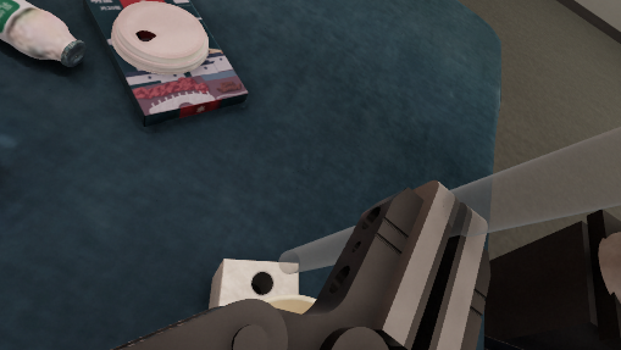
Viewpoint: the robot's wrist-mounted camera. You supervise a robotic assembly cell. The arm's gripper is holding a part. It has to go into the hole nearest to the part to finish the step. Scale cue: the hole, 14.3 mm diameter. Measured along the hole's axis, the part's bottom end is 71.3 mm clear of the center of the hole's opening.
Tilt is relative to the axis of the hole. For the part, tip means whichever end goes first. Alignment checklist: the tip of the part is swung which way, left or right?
left
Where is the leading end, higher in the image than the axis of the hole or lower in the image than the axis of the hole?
Lower
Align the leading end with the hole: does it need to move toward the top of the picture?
Yes
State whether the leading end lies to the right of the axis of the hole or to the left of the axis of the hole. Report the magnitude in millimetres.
Left, 3.8 mm
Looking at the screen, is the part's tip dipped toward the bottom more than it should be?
No
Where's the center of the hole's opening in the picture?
[262, 283]
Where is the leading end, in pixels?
[289, 262]
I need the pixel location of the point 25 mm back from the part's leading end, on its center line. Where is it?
[307, 257]
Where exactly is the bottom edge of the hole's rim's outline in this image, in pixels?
[260, 294]
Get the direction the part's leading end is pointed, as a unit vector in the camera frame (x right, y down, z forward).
[-0.44, 0.38, 0.81]
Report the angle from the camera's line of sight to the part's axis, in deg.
19°
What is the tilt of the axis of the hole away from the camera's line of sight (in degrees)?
19°
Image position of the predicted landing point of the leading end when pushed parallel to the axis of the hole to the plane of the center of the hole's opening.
[254, 295]
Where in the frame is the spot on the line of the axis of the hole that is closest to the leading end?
[297, 247]
